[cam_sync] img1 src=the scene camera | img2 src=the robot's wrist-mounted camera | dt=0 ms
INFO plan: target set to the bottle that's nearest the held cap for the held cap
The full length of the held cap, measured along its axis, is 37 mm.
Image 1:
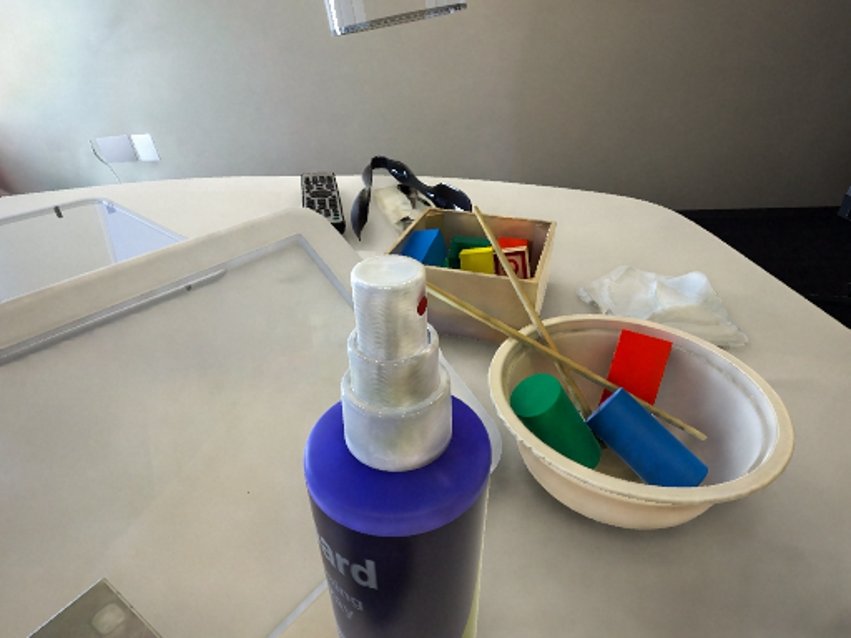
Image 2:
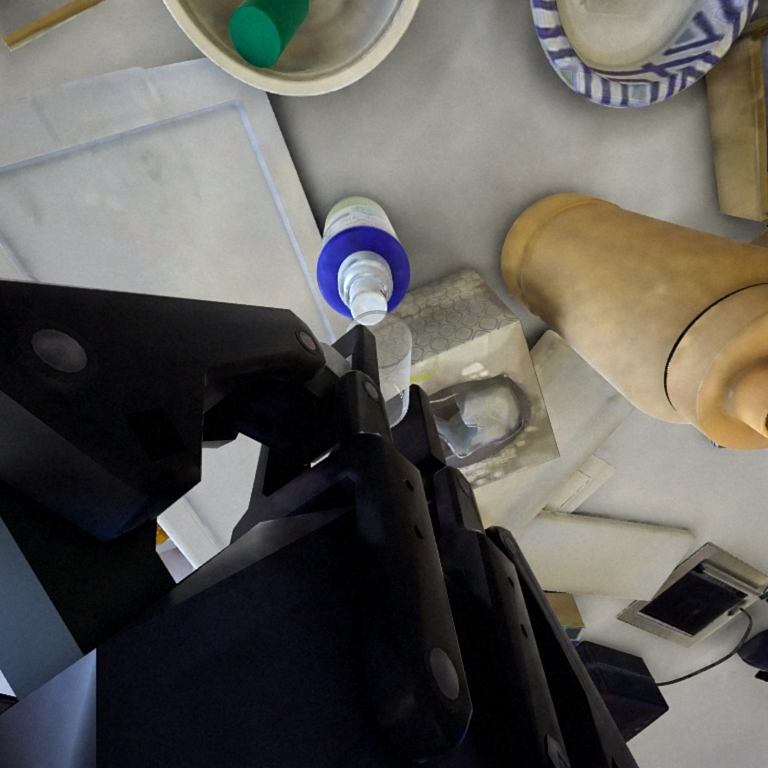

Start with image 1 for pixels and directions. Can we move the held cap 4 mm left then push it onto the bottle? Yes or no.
No. Swing the held cap's rear end 10 deg right and 3 deg closer to the camera, pivoting on its leading end. Then make that move, and slide it straight on.
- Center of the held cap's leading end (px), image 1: [399, 22]
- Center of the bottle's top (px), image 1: [388, 269]
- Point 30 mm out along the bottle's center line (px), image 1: [381, 121]
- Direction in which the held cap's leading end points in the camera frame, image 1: [0.17, 0.86, 0.49]
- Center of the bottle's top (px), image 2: [369, 308]
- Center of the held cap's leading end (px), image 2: [378, 340]
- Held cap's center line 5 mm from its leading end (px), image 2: [377, 347]
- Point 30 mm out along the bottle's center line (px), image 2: [373, 334]
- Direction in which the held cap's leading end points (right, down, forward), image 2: [0.05, -0.57, 0.82]
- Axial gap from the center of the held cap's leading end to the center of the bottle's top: 45 mm
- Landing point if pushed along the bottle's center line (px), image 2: [371, 300]
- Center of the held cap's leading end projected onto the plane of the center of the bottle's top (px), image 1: [406, 266]
